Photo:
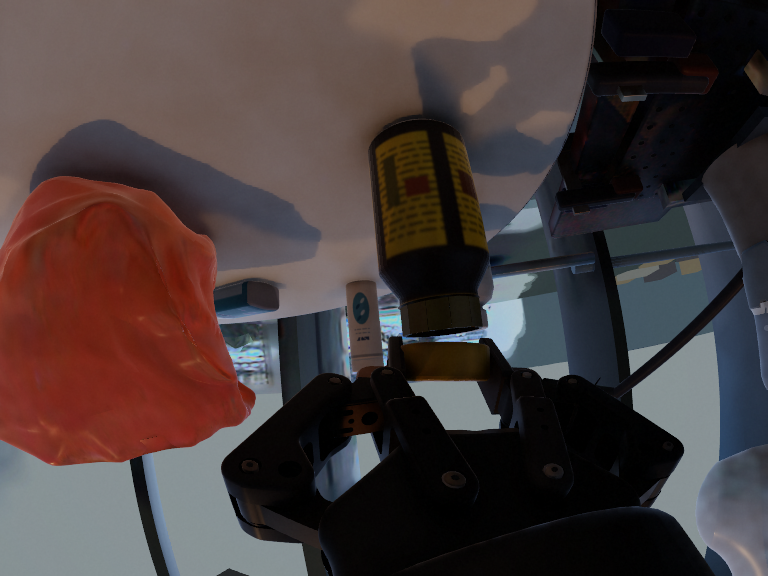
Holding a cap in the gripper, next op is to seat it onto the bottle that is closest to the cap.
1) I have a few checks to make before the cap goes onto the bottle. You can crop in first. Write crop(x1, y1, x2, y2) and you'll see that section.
crop(360, 260, 530, 430)
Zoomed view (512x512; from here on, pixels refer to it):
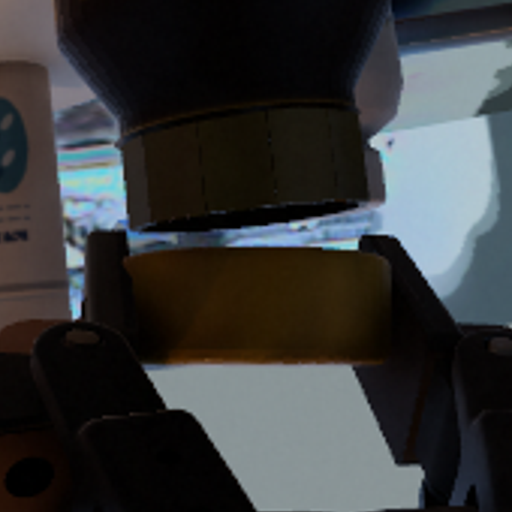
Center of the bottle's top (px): (250, 219)
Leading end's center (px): (254, 259)
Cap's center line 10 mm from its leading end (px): (252, 324)
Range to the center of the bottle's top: 15.3 cm
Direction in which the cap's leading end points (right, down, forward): [0.04, -0.96, 0.27]
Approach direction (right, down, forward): [-0.09, -0.97, 0.23]
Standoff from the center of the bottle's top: 5.6 mm
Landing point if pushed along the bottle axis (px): (249, 223)
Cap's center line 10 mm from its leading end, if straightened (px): (261, 323)
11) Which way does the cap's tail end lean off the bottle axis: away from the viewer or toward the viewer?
Toward
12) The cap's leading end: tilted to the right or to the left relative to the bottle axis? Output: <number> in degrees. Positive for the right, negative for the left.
7
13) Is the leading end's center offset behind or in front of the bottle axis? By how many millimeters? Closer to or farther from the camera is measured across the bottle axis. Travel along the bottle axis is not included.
Can't tell exactly from this view: probably between 9.0 mm in front and 14.0 mm behind. A closer look or another angle would help.
